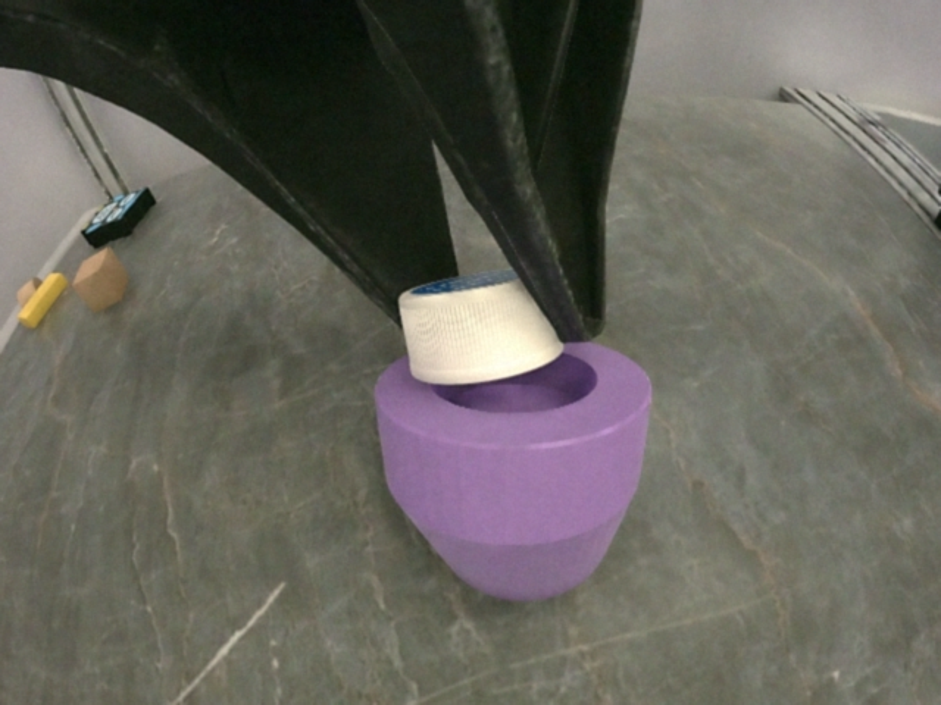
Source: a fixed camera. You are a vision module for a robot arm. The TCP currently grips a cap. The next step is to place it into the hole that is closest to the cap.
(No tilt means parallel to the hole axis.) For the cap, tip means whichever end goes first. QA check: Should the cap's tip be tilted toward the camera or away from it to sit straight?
The tip should be tilted 5° away from the camera.
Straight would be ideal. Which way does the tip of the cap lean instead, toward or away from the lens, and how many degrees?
Toward the lens, 5°
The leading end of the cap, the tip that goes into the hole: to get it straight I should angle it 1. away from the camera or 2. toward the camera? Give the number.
1
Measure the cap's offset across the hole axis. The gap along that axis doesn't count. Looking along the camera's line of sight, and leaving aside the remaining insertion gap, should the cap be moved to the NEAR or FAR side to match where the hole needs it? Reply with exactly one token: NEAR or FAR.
NEAR
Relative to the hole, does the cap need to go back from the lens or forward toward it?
Forward toward the lens, 3.2 mm.
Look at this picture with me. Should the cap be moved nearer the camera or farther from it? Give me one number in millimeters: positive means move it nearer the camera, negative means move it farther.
+3.2 mm
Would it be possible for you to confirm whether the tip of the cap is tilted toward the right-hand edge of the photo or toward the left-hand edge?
It is tilted toward the right-hand edge.
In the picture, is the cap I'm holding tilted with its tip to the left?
No
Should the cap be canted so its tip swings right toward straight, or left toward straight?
Left
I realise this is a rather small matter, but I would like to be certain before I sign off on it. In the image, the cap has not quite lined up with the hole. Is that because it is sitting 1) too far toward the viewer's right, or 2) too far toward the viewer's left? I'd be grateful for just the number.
2
